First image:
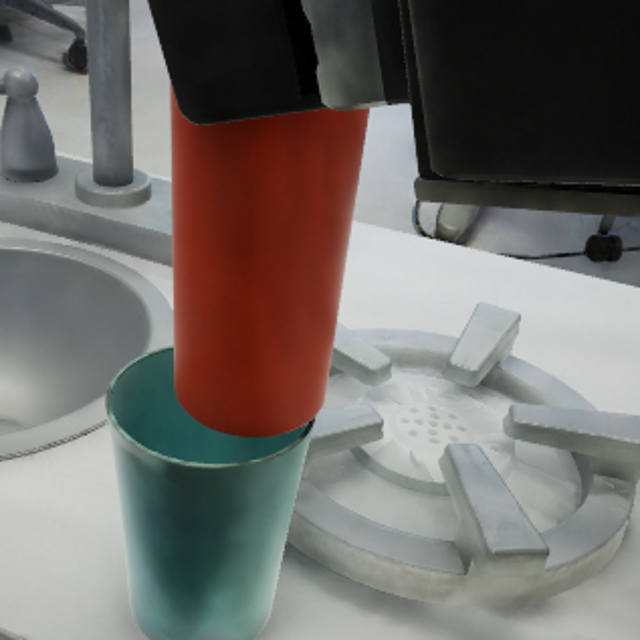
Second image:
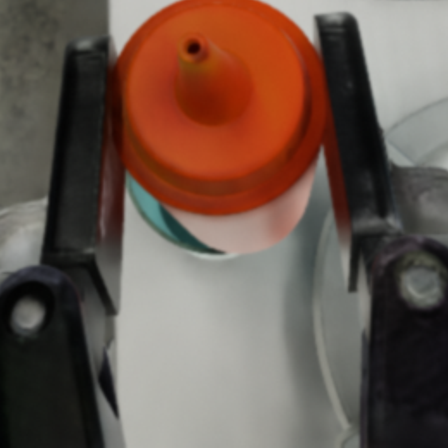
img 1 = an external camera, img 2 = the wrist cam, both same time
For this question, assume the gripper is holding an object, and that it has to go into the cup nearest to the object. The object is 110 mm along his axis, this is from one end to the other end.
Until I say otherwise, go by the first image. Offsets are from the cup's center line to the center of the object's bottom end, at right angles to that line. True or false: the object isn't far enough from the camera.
False
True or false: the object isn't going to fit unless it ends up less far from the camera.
True
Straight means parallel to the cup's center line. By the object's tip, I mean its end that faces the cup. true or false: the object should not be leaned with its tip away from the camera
true
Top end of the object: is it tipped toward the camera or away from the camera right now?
toward
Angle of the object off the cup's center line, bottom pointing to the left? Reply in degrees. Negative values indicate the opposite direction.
-1
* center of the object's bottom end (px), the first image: (250, 388)
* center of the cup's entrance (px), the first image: (211, 398)
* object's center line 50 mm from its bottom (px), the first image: (264, 179)
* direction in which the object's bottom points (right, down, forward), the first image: [-0.04, 0.76, 0.65]
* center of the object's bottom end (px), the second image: (239, 178)
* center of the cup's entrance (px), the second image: (217, 151)
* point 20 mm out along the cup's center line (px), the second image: (217, 134)
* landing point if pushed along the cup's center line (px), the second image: (239, 179)
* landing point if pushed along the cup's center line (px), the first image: (249, 395)
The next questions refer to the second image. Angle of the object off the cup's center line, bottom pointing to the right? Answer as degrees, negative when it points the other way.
+4
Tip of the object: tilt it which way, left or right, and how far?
4° to the left
